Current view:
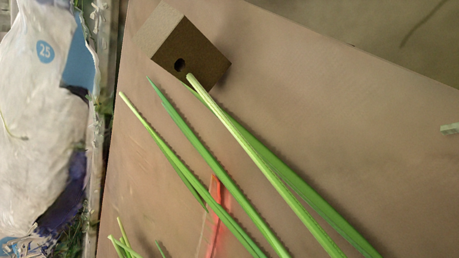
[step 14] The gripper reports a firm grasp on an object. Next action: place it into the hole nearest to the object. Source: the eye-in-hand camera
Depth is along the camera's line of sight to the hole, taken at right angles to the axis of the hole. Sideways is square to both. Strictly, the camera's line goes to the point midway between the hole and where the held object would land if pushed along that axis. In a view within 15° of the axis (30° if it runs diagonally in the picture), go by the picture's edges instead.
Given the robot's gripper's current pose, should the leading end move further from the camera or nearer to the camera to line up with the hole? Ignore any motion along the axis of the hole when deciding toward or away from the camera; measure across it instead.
nearer
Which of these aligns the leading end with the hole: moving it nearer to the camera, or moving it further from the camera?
nearer
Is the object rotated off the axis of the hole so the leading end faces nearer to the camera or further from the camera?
further
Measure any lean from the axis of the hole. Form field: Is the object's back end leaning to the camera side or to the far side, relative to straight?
The back end leans 3° to the camera side.
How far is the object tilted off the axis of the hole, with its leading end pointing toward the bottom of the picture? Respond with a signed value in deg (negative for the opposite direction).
-5
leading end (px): x=188, y=75
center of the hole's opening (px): x=179, y=65
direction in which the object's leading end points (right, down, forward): [-0.49, -0.60, 0.63]
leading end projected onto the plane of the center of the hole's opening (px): x=187, y=74
